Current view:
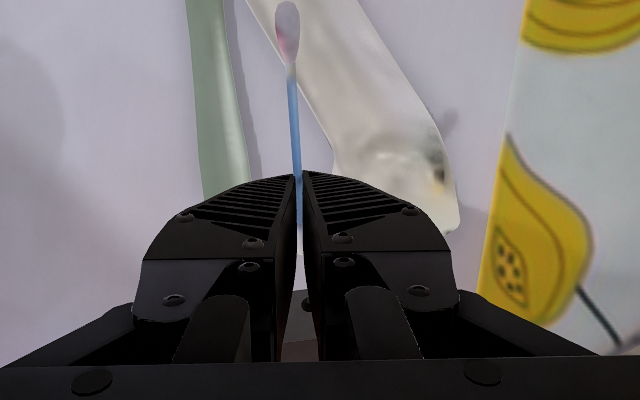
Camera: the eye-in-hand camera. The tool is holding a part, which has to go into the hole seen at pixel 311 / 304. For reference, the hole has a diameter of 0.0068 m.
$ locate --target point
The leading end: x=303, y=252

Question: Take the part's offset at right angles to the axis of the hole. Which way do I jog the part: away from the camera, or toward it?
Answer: toward
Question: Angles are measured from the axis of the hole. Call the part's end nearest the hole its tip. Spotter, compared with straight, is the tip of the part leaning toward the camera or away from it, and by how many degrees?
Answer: Away from the camera, 5°
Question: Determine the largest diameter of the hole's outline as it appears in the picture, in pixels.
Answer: 20 px
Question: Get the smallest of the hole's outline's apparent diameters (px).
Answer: 15 px
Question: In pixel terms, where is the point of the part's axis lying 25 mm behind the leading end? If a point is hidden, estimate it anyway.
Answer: x=298, y=194
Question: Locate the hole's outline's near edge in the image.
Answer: x=312, y=311
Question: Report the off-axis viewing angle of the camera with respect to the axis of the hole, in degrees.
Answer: 41°
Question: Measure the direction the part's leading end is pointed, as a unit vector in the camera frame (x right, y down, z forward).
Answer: [0.03, 0.75, 0.66]
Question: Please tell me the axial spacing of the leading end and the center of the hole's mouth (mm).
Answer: 16.5 mm
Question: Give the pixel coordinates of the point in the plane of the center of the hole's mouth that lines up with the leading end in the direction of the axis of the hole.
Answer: x=309, y=287
